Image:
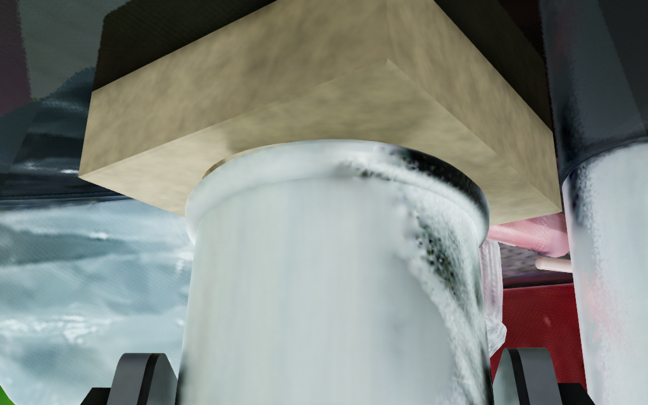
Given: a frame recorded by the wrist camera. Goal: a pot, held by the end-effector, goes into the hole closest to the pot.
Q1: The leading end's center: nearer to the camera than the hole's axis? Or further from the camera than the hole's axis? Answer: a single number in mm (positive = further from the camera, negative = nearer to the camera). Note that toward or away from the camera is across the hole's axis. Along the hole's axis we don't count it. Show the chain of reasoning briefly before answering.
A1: Leading end at (336, 217), hole at (321, 194)
Gap along the axis ≈ 18.6 mm
Pushed straight in, it lands at (337, 140)
Its miss has a component of 53.5 px nearer to the camera
Scale that way ≈ 1.62 px/mm
Offset = 53.5 / 1.62 = 33.0 mm
Answer: -33.0

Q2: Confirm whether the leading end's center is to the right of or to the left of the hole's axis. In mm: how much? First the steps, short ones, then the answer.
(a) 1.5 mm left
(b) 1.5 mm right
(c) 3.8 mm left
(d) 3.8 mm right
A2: Leading end at (336, 217), hole at (321, 194)
Gap along the axis ≈ 18.6 mm
Pushed straight in, it lands at (337, 140)
Its miss has a component of 15.1 px to the right
Scale that way ≈ 3.96 px/mm
Offset = 15.1 / 3.96 = 3.8 mm
Answer: d

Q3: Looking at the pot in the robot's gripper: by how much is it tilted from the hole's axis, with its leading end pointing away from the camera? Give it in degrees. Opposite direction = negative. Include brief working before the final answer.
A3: Leading end at (336, 217)
30 mm back along its center line: (334, 352)
If it were straight, that would be at (335, 356)
The difference has a component of 2.6 px nearer to the camera
At about 0.74 px/mm, that's 2.6 / 0.74 = 3.5 mm
Its rear end leans asin(3.5 / 30) = 7° that way, so its leading end points further from the camera
Answer: 7
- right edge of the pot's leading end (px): (484, 219)
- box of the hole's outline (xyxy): [201, 141, 442, 232]
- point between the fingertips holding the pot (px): (332, 382)
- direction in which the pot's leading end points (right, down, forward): [0.02, -0.88, 0.47]
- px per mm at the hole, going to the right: 3.6
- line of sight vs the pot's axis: 63 degrees
